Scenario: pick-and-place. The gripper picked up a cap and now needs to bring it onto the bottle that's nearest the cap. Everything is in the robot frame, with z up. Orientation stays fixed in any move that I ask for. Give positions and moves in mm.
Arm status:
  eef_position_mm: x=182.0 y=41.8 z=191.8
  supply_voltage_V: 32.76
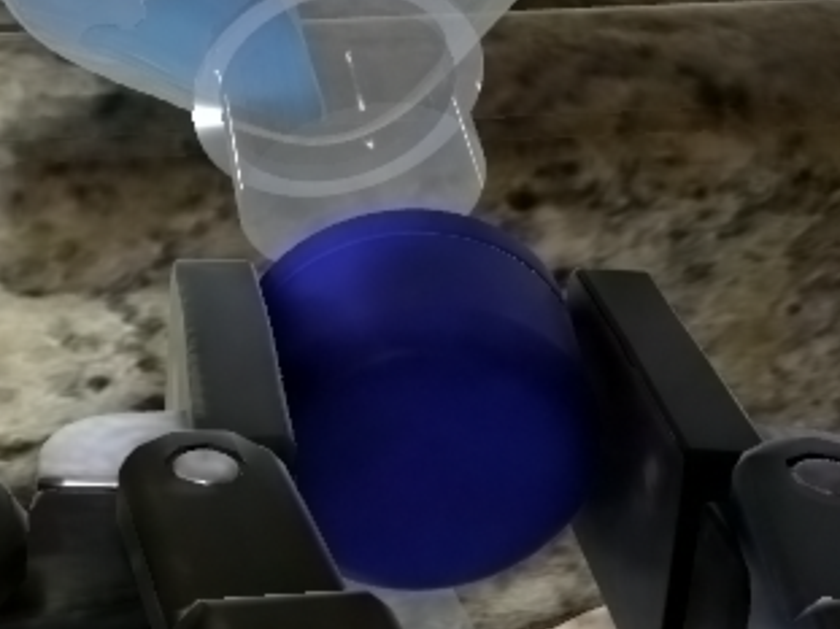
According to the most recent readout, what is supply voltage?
32.76 V
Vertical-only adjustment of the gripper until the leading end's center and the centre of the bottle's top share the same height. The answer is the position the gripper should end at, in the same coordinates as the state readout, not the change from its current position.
x=182.0 y=41.8 z=172.5
